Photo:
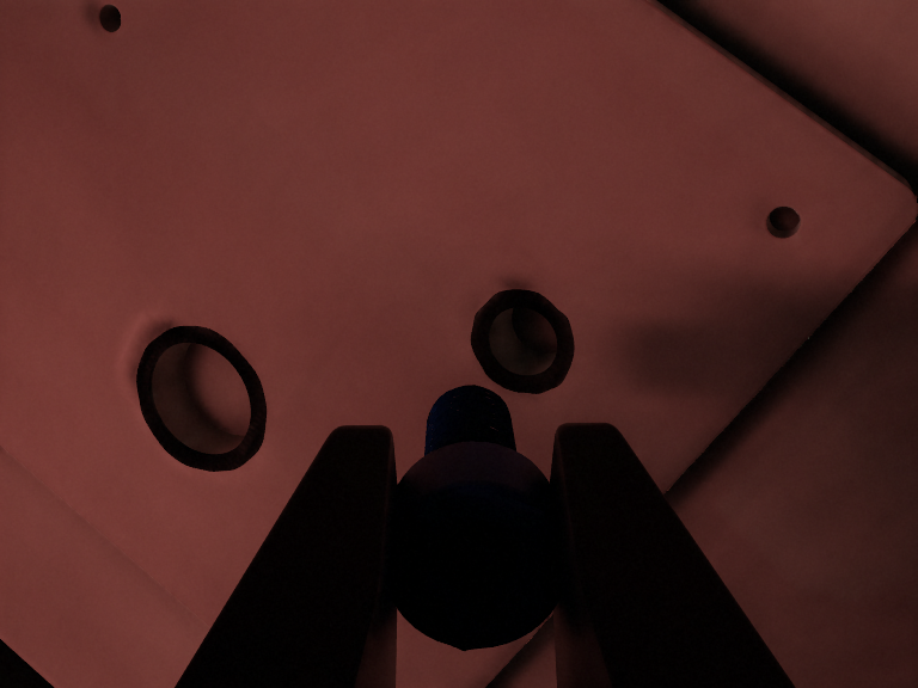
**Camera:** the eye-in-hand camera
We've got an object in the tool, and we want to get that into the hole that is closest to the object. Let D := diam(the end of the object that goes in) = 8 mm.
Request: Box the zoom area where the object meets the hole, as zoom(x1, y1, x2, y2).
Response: zoom(140, 168, 660, 688)
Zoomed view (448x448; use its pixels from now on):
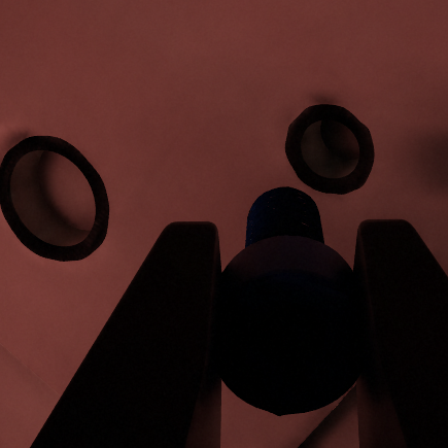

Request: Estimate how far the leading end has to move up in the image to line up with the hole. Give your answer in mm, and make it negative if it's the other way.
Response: +0.4

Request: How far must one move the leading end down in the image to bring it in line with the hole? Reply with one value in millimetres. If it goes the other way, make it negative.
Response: -0.4

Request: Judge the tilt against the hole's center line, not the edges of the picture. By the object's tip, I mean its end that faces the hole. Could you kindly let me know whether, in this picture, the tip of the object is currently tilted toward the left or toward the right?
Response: The tip is tilted toward the left.

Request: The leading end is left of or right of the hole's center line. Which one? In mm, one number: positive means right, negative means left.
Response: +2.5

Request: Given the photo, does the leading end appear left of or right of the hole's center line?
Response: Right

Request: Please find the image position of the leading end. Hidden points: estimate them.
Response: (283, 219)

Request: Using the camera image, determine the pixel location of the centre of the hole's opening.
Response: (329, 150)

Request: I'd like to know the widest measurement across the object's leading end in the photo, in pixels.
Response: 73

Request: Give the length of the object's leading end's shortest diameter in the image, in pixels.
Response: 68

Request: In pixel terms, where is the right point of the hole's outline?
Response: (359, 153)

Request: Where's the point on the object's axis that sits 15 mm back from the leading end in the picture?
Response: (286, 276)

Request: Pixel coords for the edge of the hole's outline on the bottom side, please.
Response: (328, 180)

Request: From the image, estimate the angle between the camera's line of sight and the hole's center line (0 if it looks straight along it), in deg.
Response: 24

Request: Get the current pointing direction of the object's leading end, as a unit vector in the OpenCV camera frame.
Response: [-0.01, -0.27, 0.96]

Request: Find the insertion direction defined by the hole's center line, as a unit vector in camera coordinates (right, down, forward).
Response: [0.35, -0.28, 0.89]

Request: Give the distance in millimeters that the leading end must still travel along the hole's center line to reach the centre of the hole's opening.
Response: 25.4 mm

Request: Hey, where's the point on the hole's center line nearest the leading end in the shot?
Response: (263, 213)
